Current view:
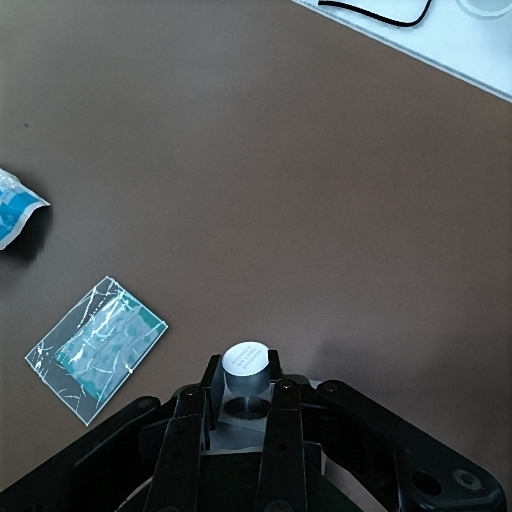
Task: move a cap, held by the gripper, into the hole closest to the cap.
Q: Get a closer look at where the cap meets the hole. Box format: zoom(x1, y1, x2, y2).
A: zoom(190, 330, 310, 450)
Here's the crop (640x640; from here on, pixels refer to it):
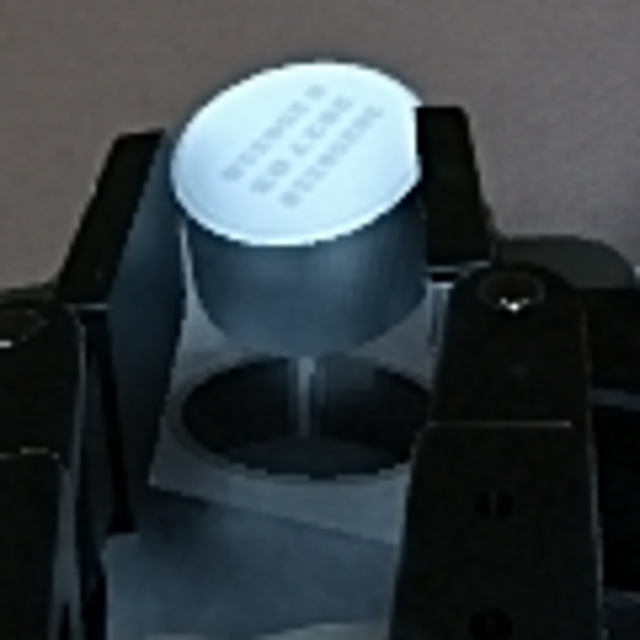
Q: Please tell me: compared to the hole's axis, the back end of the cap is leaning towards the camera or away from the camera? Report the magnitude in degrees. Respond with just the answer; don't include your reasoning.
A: 26° towards
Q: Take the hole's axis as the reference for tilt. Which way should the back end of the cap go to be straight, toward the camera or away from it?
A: Away from the camera, by 26°.
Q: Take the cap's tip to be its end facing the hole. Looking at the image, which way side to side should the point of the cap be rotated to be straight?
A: Left
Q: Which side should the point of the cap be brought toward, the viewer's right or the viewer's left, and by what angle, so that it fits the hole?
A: The viewer's left, 9°
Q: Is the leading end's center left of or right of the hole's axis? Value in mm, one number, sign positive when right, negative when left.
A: -0.2
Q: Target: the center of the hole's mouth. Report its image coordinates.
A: [313, 411]
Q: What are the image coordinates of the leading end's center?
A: [318, 251]
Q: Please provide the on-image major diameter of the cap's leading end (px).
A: 253
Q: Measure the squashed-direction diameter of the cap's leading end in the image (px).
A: 189
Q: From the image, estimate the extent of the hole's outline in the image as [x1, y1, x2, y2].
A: [181, 357, 445, 477]
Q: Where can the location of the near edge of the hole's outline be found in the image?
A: [311, 477]
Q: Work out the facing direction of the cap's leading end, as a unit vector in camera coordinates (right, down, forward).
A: [0.12, 0.95, 0.29]
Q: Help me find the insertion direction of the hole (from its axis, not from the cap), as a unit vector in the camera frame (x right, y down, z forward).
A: [-0.04, 0.99, -0.16]
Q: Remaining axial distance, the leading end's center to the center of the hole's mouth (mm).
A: 17.6 mm
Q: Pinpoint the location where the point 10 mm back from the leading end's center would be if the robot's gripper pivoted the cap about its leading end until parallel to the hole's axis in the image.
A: [322, 162]
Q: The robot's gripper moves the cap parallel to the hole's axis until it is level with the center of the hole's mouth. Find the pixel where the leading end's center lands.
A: [312, 411]
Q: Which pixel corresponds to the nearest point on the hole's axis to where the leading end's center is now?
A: [320, 251]
